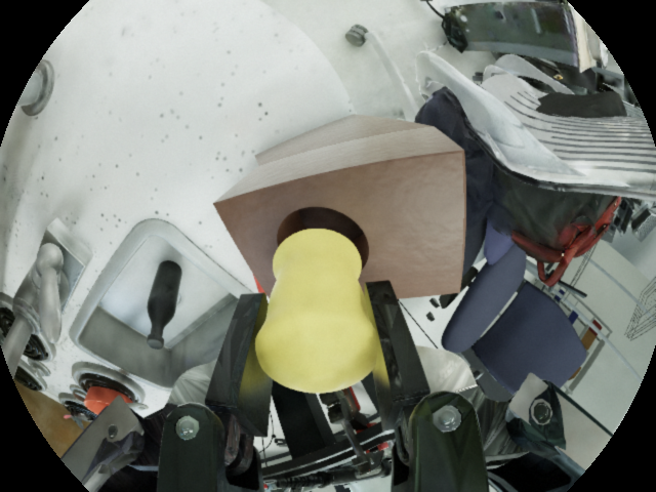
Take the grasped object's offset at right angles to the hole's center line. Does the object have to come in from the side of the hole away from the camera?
Yes

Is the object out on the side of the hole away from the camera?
Yes

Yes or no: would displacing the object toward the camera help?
Yes

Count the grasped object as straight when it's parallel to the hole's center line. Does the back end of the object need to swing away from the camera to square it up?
Yes

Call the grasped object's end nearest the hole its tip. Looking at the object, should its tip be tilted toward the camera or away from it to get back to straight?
toward

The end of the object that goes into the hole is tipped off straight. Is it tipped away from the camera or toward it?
away

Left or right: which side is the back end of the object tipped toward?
Right

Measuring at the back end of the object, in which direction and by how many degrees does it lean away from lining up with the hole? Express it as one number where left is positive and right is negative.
-10.7°

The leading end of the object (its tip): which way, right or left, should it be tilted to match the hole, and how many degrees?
Right, 10.7°
